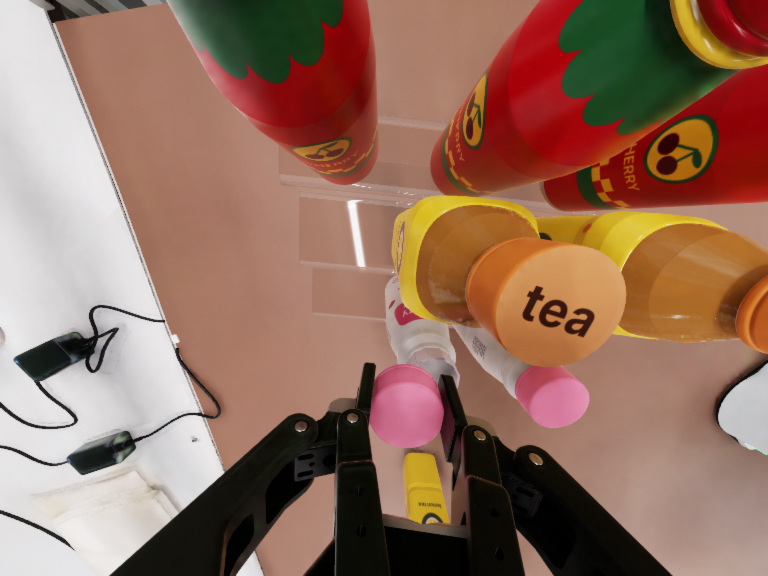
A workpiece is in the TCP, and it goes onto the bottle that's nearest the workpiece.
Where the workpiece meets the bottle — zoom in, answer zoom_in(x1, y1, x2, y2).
zoom_in(320, 290, 510, 480)
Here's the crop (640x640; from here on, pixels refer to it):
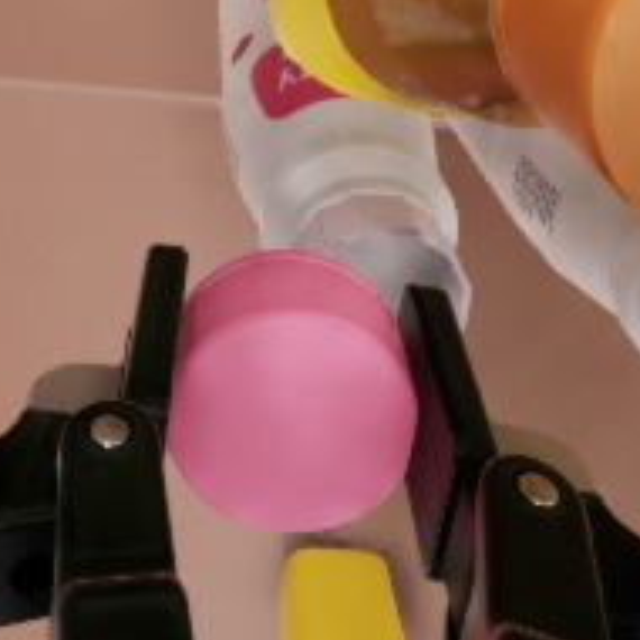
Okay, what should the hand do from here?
Swing the workpiece's rear end 4 degrees further from the camera, pivoting on its leading end. Shift the workpiece 19.1 mm to the right and 5.0 mm further from the camera. Then guide it straight on.
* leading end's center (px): x=284, y=349
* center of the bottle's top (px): x=382, y=304
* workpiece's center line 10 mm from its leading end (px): x=287, y=388
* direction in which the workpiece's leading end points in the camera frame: [0.03, -0.21, 0.98]
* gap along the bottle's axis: 12.7 mm
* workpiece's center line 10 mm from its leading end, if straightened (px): x=290, y=392
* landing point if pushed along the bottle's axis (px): x=278, y=303
